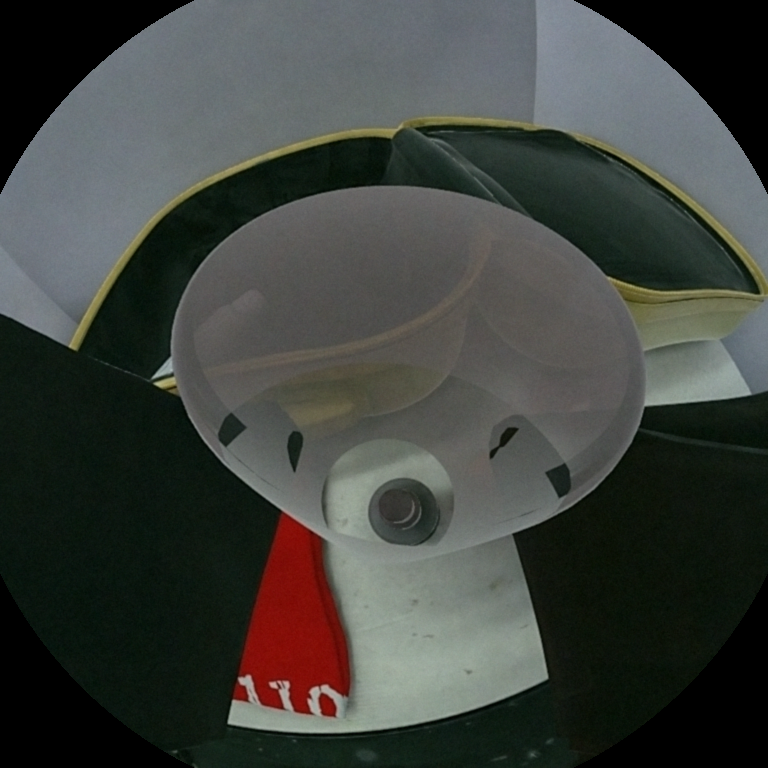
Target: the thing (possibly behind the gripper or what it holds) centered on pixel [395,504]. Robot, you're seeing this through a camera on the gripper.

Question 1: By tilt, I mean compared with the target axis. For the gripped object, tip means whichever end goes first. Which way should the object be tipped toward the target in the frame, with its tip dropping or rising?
rising
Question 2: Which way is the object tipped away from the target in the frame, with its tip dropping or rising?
dropping
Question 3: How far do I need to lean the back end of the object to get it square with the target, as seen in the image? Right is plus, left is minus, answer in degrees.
-10°
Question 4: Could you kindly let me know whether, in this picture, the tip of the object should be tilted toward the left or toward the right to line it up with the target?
The tip should be tilted toward the right.
